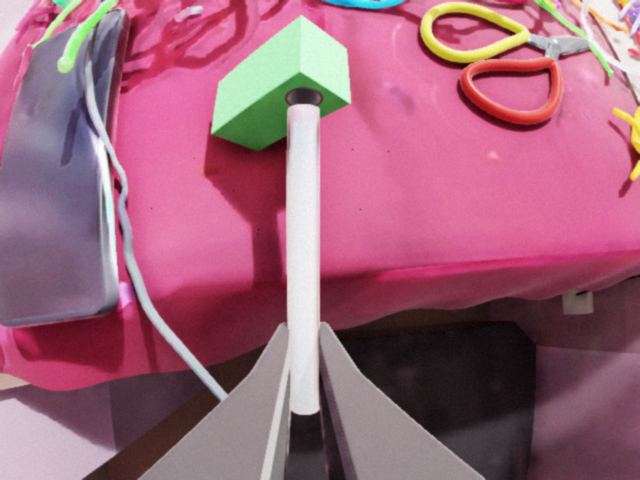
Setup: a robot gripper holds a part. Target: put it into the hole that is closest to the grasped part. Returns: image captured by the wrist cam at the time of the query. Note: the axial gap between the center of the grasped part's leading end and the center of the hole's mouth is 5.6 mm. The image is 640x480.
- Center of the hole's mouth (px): (303, 98)
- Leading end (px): (303, 109)
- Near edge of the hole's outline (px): (304, 88)
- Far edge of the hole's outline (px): (303, 107)
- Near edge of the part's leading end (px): (303, 103)
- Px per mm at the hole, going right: 3.1
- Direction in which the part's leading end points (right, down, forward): [0.00, -1.00, -0.04]
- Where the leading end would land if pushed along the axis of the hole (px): (303, 95)
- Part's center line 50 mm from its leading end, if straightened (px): (303, 271)
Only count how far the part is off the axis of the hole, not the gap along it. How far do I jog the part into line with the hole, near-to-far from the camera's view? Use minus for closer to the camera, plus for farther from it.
+2 mm
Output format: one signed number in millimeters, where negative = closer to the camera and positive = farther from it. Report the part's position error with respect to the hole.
-2
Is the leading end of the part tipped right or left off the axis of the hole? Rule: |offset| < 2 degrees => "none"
none
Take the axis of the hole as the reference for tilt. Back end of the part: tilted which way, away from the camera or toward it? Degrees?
Away from the camera, 14°
